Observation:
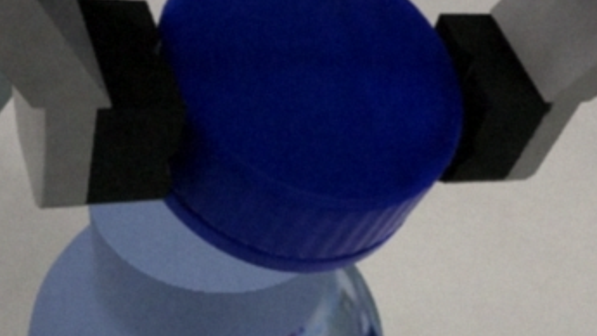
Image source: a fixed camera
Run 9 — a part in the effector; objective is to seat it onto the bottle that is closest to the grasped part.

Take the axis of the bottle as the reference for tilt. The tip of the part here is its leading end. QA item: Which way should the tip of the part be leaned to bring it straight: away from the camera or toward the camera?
The tip should be leaned 9° toward the camera.
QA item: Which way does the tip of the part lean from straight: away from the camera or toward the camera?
The tip leans 9° away from the camera.
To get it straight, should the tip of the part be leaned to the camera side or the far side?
Lean it 9° to the camera side.
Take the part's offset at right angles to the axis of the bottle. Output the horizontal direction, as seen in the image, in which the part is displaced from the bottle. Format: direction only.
right
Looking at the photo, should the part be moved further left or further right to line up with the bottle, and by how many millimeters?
Further left, 8.3 mm
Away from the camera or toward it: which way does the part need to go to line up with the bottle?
toward
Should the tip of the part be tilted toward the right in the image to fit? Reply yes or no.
yes
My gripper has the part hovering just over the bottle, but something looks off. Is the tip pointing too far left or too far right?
Too far left.
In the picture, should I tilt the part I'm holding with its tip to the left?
No
